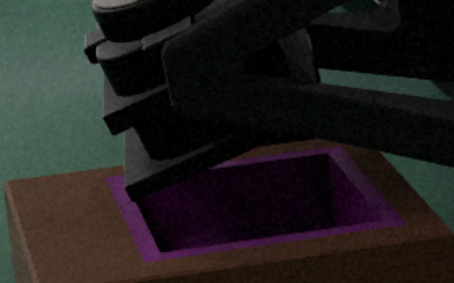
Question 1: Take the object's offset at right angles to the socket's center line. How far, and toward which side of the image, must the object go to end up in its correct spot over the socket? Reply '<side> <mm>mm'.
right 3.9mm

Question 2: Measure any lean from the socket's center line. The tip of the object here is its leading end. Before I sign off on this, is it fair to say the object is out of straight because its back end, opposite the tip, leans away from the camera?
No

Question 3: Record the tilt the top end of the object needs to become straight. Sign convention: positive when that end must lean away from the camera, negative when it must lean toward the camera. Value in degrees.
5°

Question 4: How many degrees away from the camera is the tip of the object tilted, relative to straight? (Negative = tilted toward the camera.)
5°

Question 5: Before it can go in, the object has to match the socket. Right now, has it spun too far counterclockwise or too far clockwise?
clockwise

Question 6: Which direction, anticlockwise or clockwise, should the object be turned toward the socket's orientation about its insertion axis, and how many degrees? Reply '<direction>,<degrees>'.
anticlockwise,10

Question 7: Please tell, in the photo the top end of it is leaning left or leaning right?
left

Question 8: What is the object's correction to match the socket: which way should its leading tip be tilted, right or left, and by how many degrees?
Left, 21 degrees

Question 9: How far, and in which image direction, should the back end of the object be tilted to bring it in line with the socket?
21° to the right

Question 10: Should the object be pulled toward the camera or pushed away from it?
pulled

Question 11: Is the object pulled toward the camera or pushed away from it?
pushed

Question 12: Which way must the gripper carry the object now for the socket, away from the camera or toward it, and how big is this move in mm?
Toward the camera, 2.0 mm.
